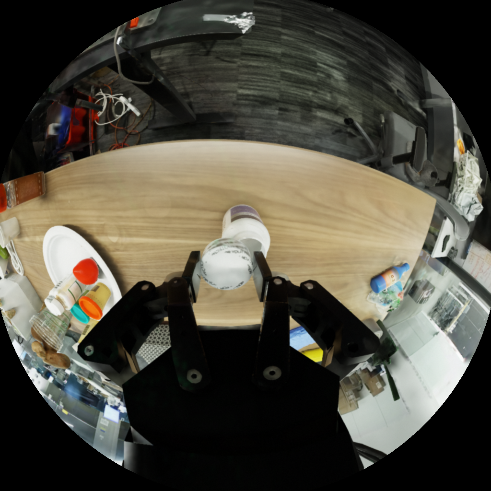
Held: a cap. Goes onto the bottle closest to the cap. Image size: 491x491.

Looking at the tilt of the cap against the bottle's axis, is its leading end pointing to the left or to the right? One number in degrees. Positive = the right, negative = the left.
0
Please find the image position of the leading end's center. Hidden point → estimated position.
(226, 258)
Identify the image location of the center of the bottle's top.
(248, 253)
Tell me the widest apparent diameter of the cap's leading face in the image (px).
48 px
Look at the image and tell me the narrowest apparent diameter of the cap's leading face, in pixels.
41 px
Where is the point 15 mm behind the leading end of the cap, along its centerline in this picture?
(226, 269)
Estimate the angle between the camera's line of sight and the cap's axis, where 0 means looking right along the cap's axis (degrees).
31°
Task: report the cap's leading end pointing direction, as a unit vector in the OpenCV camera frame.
[-0.10, -0.45, 0.89]
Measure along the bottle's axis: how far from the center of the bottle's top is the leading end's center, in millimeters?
3 mm
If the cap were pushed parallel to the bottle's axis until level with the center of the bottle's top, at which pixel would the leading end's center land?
(226, 256)
